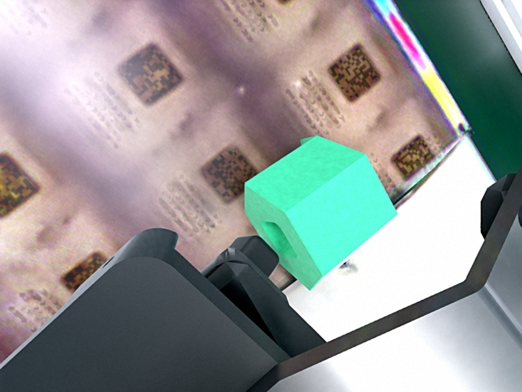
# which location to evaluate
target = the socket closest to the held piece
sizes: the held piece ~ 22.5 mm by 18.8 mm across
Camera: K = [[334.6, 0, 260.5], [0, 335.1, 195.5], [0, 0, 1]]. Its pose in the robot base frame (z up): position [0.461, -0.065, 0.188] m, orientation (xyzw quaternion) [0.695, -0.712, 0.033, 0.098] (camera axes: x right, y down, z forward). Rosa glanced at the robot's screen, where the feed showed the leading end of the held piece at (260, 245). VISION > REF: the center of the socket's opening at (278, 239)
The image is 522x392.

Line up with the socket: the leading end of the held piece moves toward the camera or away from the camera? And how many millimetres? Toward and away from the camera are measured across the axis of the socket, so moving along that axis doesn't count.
5.3 mm toward

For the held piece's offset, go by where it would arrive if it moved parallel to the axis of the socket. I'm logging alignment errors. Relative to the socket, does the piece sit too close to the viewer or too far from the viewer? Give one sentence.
It sits too far from the viewer.

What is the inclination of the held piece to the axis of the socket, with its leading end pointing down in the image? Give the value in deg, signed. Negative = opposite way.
-15

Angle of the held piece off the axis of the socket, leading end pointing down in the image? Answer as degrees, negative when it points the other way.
-15

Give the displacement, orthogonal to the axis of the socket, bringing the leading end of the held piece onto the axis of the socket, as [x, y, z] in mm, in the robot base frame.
[0.0, -1.4, 5.7]

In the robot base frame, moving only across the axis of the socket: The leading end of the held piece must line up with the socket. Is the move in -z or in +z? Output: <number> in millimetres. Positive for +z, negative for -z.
+5.7

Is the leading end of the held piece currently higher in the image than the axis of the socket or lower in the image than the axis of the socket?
higher

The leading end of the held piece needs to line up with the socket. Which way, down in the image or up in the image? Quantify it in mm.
2.5 mm down

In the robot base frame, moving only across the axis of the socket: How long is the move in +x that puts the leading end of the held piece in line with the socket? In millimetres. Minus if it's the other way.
0.0

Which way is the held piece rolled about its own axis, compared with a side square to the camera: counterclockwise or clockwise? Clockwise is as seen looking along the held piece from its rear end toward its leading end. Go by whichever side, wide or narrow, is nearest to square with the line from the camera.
clockwise

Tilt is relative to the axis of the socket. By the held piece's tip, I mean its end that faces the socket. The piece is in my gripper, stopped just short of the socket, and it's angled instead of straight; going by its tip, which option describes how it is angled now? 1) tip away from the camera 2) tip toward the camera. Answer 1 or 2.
1

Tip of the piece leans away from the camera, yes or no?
Yes

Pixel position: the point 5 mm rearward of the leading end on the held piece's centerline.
(254, 253)

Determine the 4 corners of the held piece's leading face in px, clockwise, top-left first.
(239, 234), (259, 232), (283, 257), (261, 257)

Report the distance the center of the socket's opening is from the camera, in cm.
15.8 cm

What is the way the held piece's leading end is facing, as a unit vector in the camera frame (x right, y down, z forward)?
[0.58, -0.69, 0.44]

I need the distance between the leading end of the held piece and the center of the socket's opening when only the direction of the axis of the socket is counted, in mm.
7.3

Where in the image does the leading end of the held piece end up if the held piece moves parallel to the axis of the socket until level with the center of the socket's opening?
(272, 236)

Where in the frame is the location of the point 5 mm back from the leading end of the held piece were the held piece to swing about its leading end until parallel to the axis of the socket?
(252, 251)

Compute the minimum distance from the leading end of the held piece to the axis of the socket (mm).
5.9
